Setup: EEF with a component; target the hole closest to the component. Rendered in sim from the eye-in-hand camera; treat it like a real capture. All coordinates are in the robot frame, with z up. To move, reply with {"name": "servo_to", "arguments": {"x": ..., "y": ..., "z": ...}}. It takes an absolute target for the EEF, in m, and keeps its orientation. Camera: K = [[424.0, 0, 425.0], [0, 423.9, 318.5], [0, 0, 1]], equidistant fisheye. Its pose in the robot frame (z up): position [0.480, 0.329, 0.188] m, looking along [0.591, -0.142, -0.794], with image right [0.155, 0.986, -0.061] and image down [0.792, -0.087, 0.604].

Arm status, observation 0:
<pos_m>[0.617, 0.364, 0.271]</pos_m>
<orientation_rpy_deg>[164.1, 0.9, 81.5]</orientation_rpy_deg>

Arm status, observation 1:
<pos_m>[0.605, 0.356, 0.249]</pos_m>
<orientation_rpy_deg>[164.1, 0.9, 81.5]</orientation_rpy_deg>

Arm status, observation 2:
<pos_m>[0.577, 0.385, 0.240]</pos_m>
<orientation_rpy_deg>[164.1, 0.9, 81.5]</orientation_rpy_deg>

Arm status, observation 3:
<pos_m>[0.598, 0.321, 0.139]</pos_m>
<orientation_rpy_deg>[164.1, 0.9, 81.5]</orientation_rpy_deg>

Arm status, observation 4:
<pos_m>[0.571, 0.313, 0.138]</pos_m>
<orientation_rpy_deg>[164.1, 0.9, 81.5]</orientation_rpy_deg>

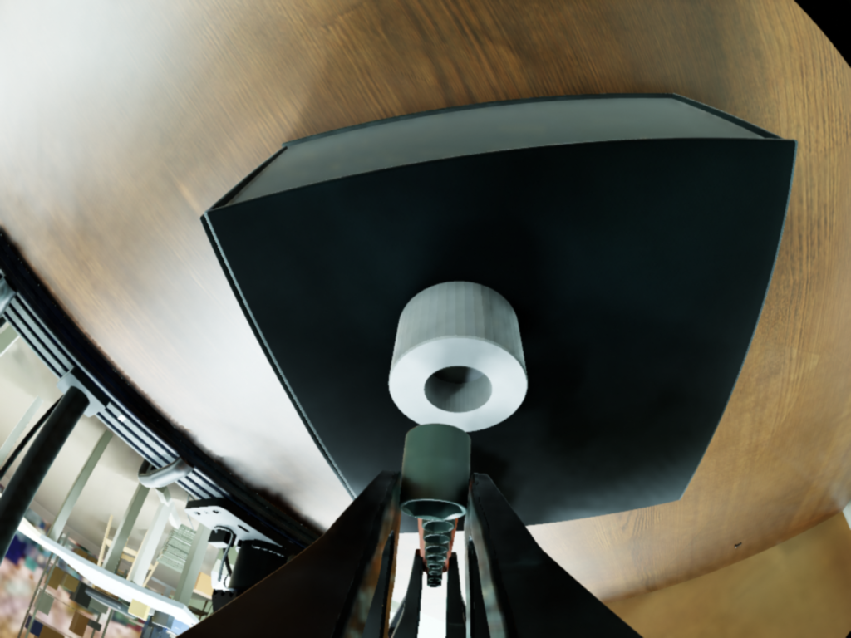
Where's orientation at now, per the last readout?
[164.1, 0.9, 81.5]
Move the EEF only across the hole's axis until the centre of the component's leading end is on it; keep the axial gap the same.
{"name": "servo_to", "arguments": {"x": 0.570, "y": 0.318, "z": 0.138}}
